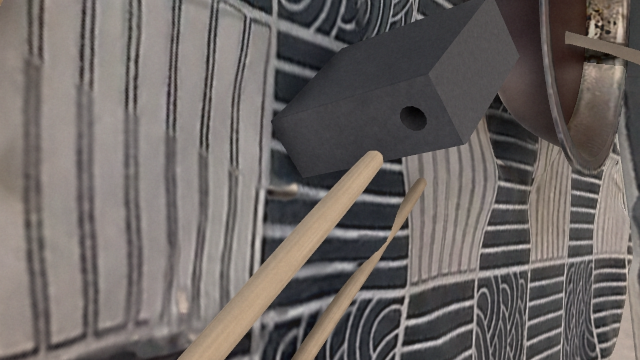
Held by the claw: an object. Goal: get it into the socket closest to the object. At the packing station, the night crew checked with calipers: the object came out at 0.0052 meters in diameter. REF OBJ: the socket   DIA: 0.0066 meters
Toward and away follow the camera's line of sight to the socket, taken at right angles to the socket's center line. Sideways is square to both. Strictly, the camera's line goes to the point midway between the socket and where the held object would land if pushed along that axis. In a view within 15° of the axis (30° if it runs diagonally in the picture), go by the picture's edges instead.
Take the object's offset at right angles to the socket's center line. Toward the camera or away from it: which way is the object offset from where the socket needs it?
Toward
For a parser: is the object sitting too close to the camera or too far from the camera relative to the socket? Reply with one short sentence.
It is too close to the camera.
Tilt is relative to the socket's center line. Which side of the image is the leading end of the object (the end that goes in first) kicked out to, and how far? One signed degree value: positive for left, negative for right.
-3°
